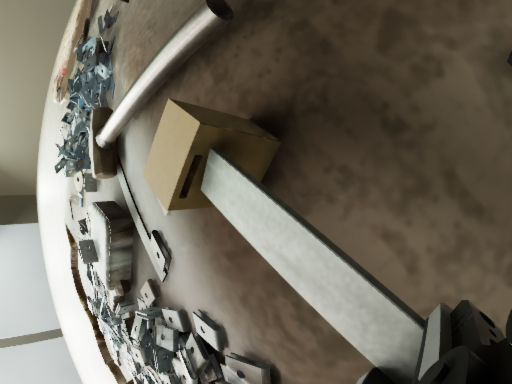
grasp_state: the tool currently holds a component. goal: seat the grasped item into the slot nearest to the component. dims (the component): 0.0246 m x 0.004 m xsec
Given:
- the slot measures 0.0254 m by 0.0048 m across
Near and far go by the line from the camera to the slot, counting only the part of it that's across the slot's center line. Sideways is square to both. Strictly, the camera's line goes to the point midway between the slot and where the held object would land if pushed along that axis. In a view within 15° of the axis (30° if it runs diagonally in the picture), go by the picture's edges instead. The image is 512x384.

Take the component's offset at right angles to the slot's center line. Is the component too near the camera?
No
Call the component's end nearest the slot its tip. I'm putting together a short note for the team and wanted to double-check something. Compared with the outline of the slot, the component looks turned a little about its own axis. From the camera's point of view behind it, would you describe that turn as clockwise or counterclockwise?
Counterclockwise
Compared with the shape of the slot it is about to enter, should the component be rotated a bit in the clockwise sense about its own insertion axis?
Yes
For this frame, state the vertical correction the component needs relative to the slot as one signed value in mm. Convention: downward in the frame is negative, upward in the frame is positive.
-9.3 mm
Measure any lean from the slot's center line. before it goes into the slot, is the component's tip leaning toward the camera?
no
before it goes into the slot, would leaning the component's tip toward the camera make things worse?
no
